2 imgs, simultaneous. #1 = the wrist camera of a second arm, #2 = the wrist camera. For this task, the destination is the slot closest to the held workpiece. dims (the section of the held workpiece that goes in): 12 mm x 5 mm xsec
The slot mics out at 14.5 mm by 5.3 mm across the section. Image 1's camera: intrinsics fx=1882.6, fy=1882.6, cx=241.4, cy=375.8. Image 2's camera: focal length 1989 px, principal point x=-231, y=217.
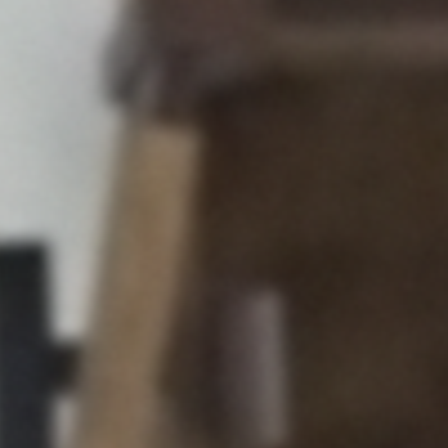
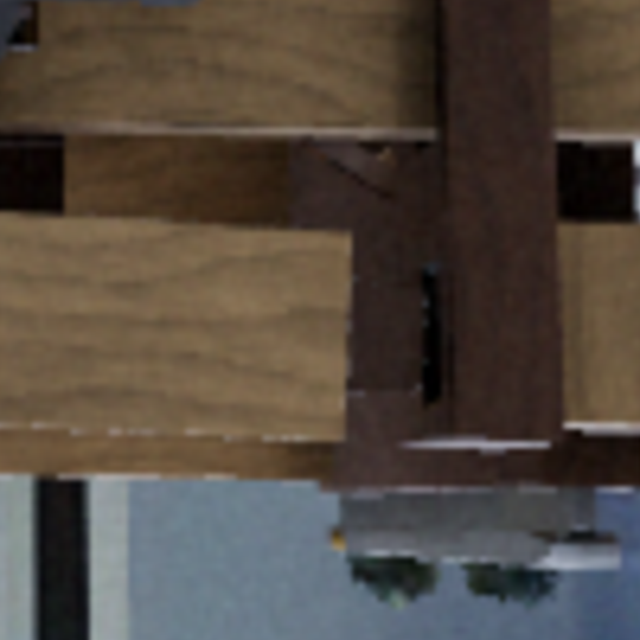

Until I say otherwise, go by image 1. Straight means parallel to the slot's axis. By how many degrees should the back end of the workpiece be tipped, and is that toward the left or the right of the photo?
12°, toward the right.
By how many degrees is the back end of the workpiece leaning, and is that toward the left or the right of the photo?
12°, toward the left.
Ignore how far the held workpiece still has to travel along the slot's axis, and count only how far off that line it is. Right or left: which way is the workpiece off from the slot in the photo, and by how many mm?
Left, 2.4 mm
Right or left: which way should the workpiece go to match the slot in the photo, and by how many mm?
Right, 2.4 mm
